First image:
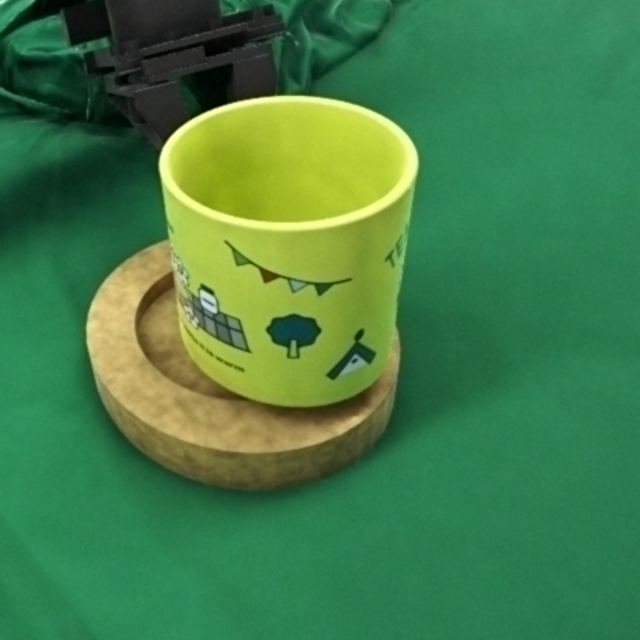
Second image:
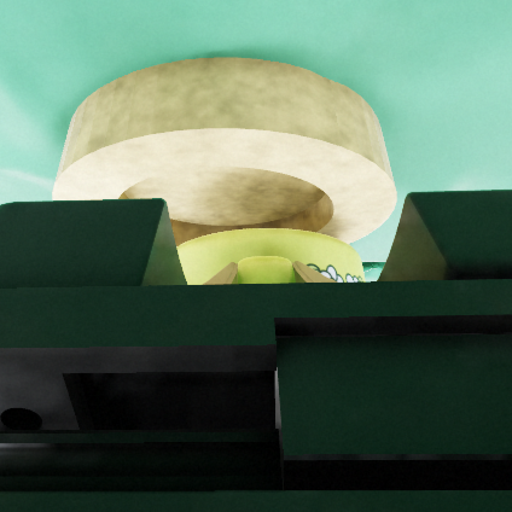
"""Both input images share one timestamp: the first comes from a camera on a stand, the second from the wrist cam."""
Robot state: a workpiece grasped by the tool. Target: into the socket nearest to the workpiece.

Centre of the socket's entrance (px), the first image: [229, 322]
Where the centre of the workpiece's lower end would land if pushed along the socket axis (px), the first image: [279, 348]
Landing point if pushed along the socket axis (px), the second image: [260, 233]
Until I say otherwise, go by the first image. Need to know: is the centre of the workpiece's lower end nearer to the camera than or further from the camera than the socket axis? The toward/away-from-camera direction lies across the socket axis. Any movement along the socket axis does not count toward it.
Nearer
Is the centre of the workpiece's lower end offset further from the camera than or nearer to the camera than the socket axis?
Nearer
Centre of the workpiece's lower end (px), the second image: [261, 261]
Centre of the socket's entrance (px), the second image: [224, 216]
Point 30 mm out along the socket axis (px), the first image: [226, 277]
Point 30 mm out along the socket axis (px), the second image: [224, 295]
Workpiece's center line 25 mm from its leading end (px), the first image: [279, 290]
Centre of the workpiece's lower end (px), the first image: [279, 330]
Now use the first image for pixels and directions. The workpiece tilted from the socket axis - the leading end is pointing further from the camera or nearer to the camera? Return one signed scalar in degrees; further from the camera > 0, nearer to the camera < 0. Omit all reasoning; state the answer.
-1
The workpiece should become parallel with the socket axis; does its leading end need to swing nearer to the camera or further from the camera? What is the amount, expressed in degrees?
1 degree further
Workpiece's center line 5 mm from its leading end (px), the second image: [262, 273]
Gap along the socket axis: 12.1 mm
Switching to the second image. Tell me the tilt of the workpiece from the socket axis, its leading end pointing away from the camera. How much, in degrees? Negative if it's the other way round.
0
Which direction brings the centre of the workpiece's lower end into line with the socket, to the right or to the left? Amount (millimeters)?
15.2 mm left
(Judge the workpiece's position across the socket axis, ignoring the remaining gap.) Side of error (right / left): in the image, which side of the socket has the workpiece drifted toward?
Right
